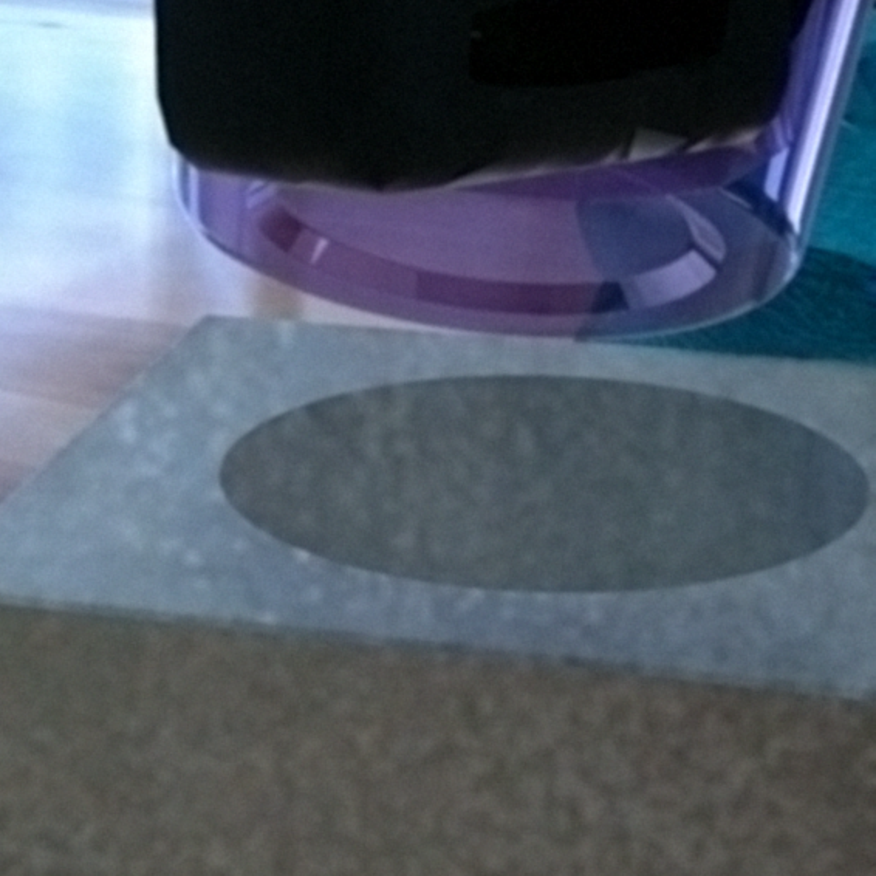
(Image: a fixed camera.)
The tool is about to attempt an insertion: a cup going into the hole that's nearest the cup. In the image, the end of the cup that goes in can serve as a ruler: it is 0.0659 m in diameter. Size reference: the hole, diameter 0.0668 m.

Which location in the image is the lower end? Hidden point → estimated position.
(483, 223)
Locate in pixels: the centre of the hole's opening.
(539, 472)
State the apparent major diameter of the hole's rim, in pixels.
652
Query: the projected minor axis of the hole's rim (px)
217
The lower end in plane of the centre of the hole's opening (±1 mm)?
No
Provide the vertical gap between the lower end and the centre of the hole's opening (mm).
28.1
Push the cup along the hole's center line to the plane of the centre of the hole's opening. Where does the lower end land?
(477, 488)
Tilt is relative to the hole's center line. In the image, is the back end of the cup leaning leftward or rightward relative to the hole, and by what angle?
Rightward, 6.1°
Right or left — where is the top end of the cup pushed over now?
It is pushed over to the right.
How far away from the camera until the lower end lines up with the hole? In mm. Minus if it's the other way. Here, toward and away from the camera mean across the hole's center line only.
5.3
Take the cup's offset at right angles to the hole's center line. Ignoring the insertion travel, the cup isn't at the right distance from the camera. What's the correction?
Move it farther from the camera.
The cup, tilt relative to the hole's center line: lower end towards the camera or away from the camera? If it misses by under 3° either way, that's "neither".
Away
